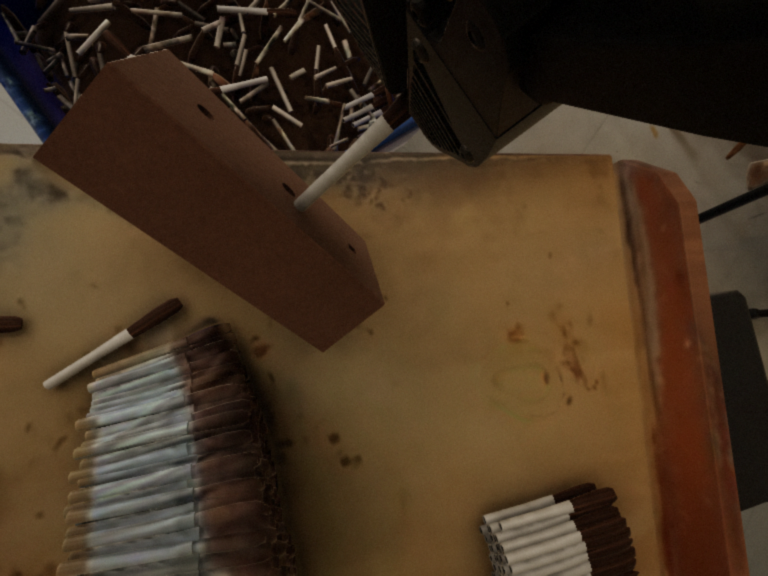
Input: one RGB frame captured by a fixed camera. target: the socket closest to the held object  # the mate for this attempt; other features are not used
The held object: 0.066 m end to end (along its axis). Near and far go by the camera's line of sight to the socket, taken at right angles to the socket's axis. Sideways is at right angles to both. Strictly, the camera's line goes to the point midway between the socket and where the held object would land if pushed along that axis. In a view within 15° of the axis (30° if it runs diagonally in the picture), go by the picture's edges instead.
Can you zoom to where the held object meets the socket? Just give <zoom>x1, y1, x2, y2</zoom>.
<zoom>250, 150, 390, 290</zoom>
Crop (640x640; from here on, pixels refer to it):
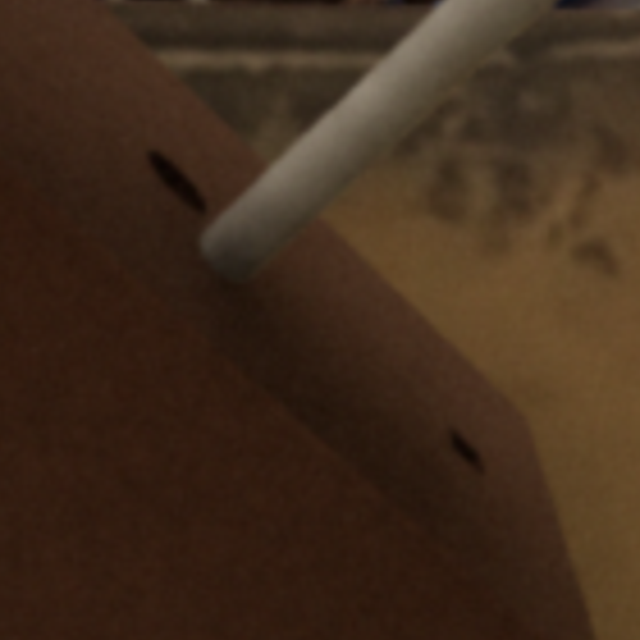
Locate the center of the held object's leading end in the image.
[222, 260]
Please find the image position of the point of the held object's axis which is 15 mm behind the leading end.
[364, 125]
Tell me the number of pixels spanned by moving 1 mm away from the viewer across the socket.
3.4
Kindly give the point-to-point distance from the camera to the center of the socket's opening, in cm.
14.5 cm
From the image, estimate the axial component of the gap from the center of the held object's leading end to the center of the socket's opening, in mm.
1.0
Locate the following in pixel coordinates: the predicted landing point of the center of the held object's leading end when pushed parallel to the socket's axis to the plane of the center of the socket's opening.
[212, 269]
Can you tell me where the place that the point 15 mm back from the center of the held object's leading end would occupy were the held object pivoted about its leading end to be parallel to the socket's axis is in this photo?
[370, 123]
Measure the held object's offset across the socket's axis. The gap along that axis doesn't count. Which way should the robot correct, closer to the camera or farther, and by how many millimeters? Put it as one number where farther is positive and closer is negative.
+9.7 mm
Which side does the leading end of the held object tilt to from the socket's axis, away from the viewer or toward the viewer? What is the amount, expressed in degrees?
7° away
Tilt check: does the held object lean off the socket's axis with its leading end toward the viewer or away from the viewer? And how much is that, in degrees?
7° away
